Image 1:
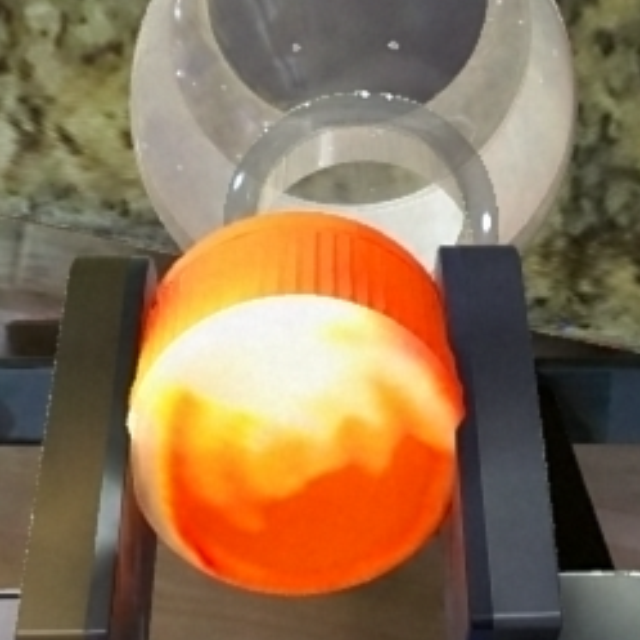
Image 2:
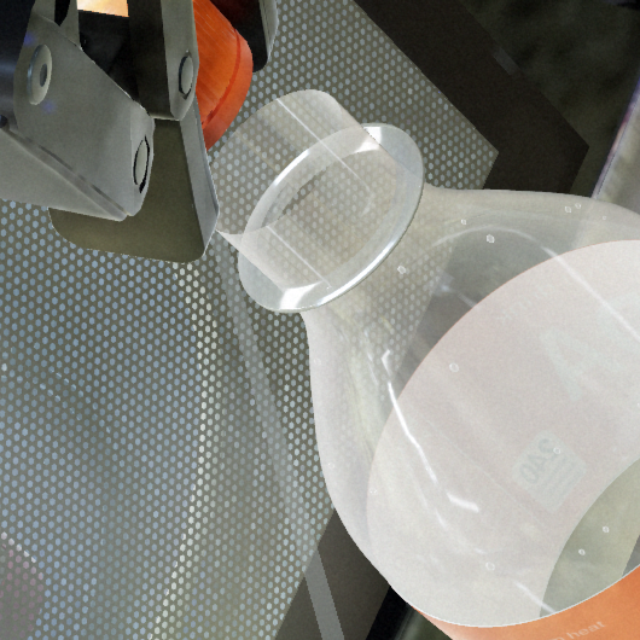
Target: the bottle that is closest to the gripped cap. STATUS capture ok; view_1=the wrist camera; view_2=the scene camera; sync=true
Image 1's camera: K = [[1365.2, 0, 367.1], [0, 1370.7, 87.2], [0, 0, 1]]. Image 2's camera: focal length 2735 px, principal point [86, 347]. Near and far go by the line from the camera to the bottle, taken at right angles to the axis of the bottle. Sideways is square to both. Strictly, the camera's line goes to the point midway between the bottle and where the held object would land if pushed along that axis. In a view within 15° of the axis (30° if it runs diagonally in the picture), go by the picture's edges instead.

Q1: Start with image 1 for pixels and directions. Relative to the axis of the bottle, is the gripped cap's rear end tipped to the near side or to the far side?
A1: far side
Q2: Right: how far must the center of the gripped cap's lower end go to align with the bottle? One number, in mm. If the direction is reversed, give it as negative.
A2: +6.6
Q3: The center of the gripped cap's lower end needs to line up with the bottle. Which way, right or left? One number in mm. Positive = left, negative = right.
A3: -6.6
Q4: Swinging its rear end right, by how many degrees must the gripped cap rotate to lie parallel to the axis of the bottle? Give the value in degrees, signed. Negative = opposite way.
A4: -1
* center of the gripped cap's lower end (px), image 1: [298, 355]
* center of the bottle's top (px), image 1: [361, 229]
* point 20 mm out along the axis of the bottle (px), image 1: [365, 296]
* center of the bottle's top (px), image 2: [325, 212]
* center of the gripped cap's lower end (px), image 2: [163, 110]
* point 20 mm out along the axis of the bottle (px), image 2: [241, 133]
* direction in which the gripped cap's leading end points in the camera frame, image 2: [0.59, 0.57, 0.58]
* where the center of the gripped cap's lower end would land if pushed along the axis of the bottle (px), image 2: [313, 249]
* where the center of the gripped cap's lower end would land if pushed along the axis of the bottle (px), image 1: [305, 227]
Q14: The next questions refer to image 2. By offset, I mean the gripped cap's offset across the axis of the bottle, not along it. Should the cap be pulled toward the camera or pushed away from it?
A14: pushed
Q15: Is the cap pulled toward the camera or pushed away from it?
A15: pulled
